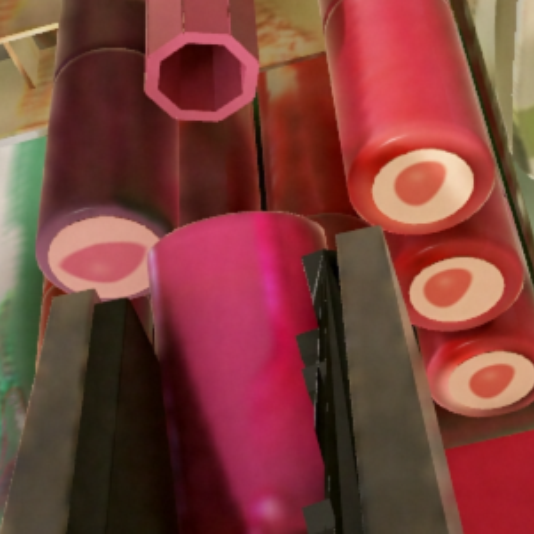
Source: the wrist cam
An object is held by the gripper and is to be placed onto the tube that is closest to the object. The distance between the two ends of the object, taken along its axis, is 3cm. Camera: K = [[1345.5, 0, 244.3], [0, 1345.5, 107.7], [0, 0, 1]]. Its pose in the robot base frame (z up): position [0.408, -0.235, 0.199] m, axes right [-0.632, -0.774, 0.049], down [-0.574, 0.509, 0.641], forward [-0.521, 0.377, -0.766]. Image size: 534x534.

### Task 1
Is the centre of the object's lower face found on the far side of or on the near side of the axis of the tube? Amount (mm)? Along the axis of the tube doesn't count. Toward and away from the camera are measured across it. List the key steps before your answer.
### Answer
Leading end at (235, 245), tube at (201, 78)
Gap along the axis ≈ 25.0 mm
Pushed straight on, it lands at (225, 79)
Its miss has a component of 2.0 px to the far side
Scale that way ≈ 7.2 px/mm
Offset = 2.0 / 7.2 = 0.3 mm
=> 0.3 mm to the far side
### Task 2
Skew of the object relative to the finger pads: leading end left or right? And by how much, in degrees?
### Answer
0 degrees
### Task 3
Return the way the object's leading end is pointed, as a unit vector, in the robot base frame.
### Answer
[0.37, -0.17, -0.91]
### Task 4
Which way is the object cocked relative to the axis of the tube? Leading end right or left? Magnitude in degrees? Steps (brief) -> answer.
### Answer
Leading end at (235, 245)
20 mm back along its center line: (266, 457)
If it were straight, that would be at (245, 418)
The difference has a component of 20.7 px right
At about 11.73 px/mm, that's 20.7 / 11.73 = 1.8 mm
Its tail end leans asin(1.8 / 20) = 5° that way, so its leading end points left
=> 5 degrees left
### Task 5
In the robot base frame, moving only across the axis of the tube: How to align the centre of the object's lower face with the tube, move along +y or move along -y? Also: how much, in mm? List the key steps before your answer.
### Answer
Move right ≈ -2.6 mm, along [-0.61, -0.79, 0.00]
Move to the far side ≈ -0.3 mm, along [-0.79, 0.61, 0.00]
y: -2.6 × -0.79 + -0.3 × 0.61 = 1.9 mm
=> 1.9 mm +y
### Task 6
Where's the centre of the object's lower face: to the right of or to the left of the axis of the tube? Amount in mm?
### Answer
2.6 mm right
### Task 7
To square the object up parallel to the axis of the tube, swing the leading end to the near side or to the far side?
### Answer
far side
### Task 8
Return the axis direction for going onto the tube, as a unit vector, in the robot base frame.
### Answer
[0.00, 0.00, -1.00]
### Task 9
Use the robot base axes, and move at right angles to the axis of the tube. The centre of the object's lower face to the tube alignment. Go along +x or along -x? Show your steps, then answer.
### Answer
Move right ≈ -2.6 mm, along [-0.61, -0.79, 0.00]
Move to the far side ≈ -0.3 mm, along [-0.79, 0.61, 0.00]
x: -2.6 × -0.61 + -0.3 × -0.79 = 1.8 mm
=> +x
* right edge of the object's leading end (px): (324, 233)
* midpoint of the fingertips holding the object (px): (245, 348)
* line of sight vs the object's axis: 69 degrees
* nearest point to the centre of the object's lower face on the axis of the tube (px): (207, 244)
